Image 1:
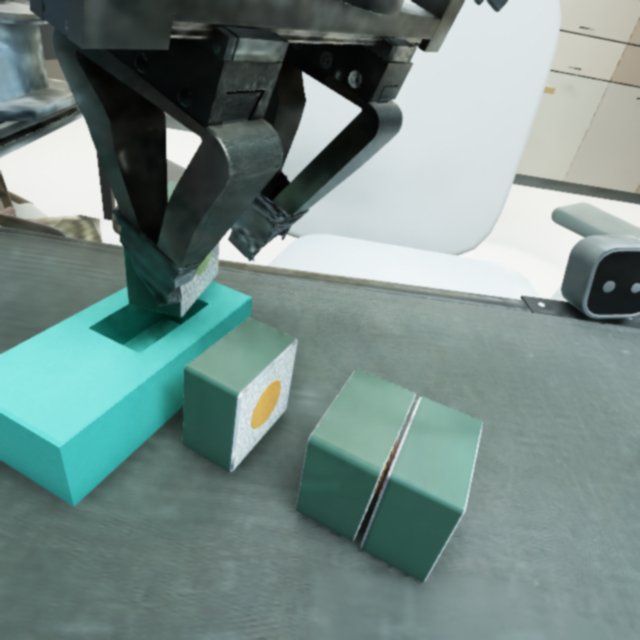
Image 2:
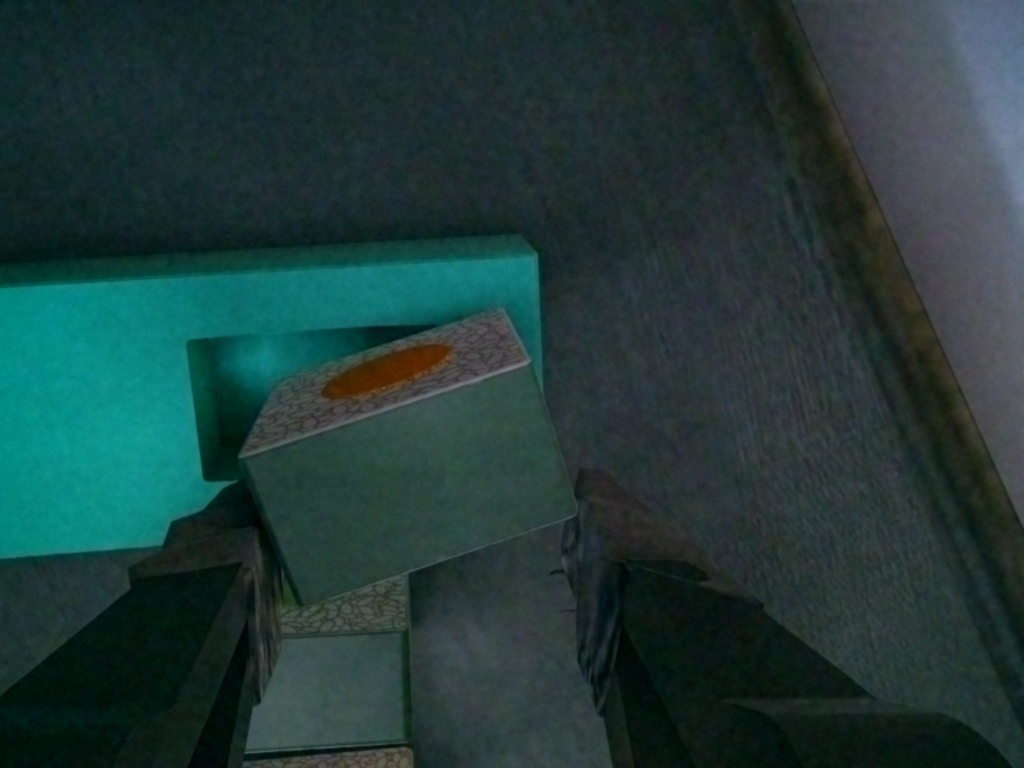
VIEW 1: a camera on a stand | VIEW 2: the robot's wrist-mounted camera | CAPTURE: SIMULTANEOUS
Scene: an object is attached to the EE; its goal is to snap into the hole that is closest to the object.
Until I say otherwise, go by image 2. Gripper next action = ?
Turn the object 15 deg clockwise, as seen from its back end. Shift the object 14 mm to the left and 3 mm away from the viewer. Then guide it straight in.
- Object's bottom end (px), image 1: [176, 288]
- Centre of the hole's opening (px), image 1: [152, 315]
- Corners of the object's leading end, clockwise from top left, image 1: [127, 305], [172, 263], [218, 274], [181, 319]
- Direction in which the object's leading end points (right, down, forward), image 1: [-0.17, 0.81, 0.56]
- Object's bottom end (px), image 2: [410, 404]
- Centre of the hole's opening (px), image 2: [320, 403]
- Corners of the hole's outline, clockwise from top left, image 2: [185, 337], [439, 321], [448, 465], [203, 484]
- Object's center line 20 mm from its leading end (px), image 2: [412, 443]
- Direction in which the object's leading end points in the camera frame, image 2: [-0.11, -0.25, 0.96]
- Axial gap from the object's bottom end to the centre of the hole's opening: 5 mm
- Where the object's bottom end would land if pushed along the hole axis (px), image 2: [410, 395]
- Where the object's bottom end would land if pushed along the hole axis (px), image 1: [177, 299]
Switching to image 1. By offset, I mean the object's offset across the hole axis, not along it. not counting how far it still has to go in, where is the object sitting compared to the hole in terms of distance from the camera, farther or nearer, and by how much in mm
farther, 11 mm
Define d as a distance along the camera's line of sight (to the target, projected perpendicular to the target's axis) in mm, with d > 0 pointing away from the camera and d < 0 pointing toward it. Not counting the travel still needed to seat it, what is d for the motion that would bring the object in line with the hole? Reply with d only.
-11
